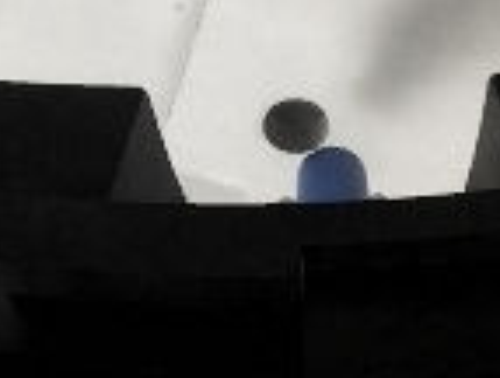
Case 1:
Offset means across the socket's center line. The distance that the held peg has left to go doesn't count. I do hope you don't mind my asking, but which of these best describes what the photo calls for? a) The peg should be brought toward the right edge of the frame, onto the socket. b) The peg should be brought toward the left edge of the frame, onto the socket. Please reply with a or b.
b

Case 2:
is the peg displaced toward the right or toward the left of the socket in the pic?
toward the right

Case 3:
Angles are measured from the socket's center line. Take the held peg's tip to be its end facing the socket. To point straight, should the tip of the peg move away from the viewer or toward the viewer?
toward

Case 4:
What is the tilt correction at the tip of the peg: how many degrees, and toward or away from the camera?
13° toward the camera

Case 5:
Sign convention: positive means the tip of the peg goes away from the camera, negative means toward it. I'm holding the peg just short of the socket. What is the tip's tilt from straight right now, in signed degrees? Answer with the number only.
13
